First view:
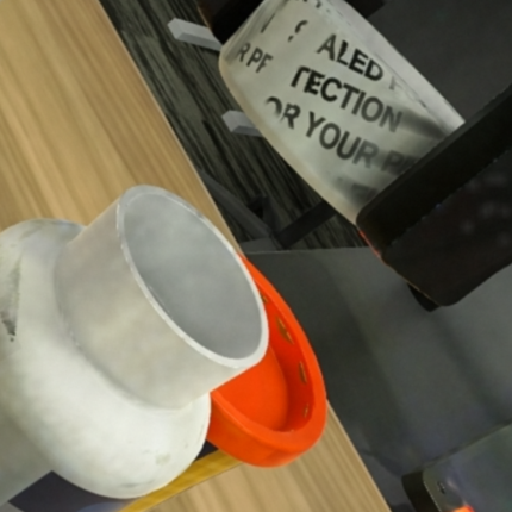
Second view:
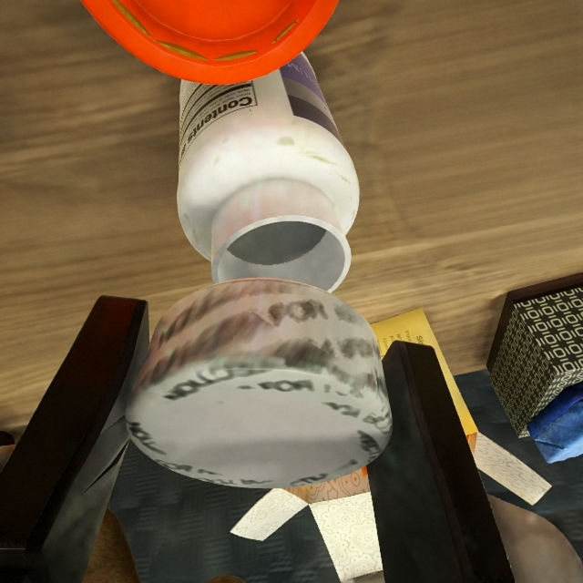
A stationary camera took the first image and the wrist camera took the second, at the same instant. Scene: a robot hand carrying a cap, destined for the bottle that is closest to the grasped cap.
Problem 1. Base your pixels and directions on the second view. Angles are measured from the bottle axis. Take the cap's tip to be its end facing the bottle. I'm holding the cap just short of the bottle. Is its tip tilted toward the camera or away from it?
Away from the camera.

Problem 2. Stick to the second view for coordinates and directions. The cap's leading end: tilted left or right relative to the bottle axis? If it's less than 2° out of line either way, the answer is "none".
right

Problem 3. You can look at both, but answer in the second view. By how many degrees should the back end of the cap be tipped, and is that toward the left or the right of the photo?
9°, toward the right.

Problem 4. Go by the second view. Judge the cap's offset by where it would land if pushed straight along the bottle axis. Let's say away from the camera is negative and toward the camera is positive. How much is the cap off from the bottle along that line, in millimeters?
+5 mm

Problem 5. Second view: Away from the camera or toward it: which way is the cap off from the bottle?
toward
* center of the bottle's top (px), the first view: (195, 272)
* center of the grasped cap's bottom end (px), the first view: (311, 153)
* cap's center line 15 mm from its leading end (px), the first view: (391, 77)
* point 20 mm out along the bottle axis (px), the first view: (301, 194)
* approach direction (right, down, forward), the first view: [-0.68, 0.56, 0.47]
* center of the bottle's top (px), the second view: (282, 270)
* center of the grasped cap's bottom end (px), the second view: (267, 351)
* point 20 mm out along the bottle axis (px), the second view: (297, 347)
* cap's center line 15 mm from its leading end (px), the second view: (262, 430)
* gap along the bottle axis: 23 mm
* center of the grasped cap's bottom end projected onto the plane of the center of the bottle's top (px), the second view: (254, 260)
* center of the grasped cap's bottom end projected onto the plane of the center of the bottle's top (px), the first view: (196, 241)
